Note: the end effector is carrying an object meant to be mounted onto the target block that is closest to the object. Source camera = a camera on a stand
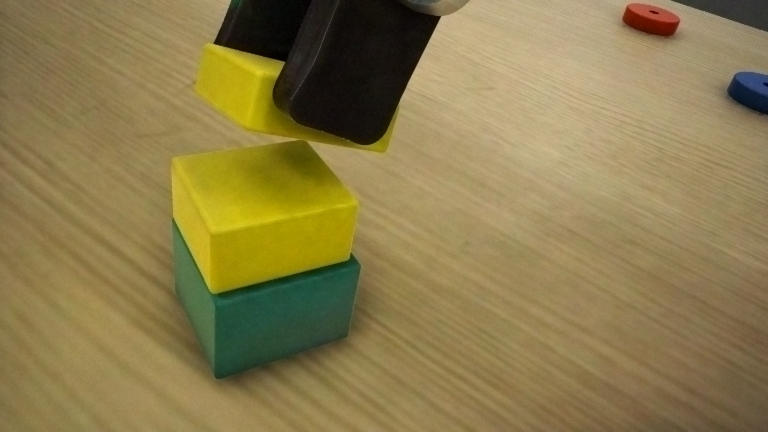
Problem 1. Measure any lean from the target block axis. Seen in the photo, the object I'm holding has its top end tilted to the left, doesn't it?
No

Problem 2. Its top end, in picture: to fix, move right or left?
left

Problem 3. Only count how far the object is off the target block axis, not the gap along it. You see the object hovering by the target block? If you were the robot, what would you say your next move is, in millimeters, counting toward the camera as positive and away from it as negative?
+2.4 mm

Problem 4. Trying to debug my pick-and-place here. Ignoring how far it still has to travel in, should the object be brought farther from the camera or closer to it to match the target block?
Closer

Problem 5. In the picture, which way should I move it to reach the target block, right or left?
left

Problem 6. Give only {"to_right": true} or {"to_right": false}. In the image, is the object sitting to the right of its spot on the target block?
{"to_right": true}

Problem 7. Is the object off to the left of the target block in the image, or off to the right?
It's off to the right.

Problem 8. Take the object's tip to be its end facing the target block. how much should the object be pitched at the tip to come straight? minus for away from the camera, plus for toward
-19°

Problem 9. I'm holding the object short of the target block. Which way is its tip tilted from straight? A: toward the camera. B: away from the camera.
A

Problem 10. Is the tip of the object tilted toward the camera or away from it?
toward
